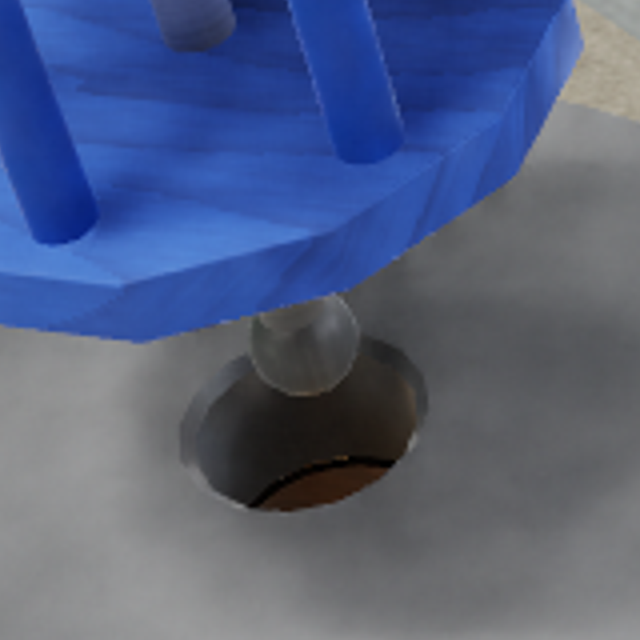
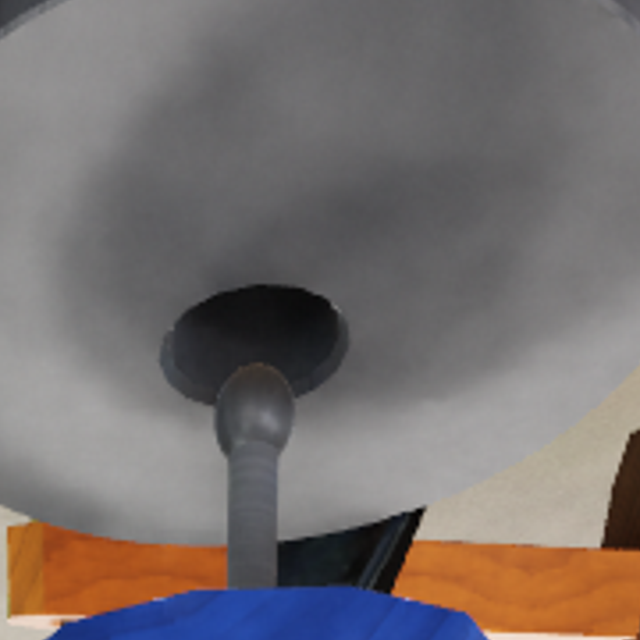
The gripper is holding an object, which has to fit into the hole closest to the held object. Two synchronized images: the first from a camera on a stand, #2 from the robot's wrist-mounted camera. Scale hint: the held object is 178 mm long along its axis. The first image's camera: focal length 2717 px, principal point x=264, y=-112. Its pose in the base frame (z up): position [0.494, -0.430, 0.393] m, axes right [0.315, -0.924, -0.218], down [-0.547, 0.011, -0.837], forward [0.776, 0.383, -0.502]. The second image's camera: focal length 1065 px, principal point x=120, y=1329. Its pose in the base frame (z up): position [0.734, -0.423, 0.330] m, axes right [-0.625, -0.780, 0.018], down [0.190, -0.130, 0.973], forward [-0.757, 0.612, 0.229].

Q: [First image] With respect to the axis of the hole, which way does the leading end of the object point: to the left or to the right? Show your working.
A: Leading end at x=316, y=380
20 mm back along its center line: x=246, y=168
If it were straight, that would be at x=256, y=164
The difference has a component of 11.2 px to the left
At about 14.47 px/mm, that's 11.2 / 14.47 = 0.8 mm
Its back end leans asin(0.8 / 20) = 2° that way, so its leading end points to the right
Answer: right
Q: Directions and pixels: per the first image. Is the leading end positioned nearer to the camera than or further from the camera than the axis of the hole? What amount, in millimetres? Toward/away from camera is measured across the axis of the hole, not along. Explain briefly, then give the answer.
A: The first image: leading end at x=316, y=380, hole at x=302, y=419
The second image: leading end at x=255, y=369, hole at x=253, y=351
Let g be the gap along the axis, d the offset away from the first image's camera, and s the offset to the right in the first image
s ≈ 1.8 mm
In the first image it looks 2.4 mm out along the axis: 0.75 g + 0.66 d = 2.4
In the second image it looks 1.3 mm out along the axis: 0.87 g - 0.24 d - 0.42 s = 1.3
Solving: g = 2.6 mm, d = 0.7 mm
Answer: further, 0.7 mm
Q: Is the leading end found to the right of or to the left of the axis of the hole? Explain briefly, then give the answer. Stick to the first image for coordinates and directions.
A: Leading end at x=316, y=380, hole at x=302, y=419
Gap along the axis ≈ 2.5 mm
Pushed straight in, it lands at x=323, y=406
Its miss has a component of 24.1 px to the right
Scale that way ≈ 13.67 px/mm
Offset = 24.1 / 13.67 = 1.8 mm
Answer: right
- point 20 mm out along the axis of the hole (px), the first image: x=241, y=206
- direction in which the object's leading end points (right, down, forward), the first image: [0.25, 0.82, 0.51]
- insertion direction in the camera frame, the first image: [0.22, 0.84, 0.50]
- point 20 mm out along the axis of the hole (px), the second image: x=251, y=581
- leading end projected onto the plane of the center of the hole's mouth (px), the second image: x=255, y=338
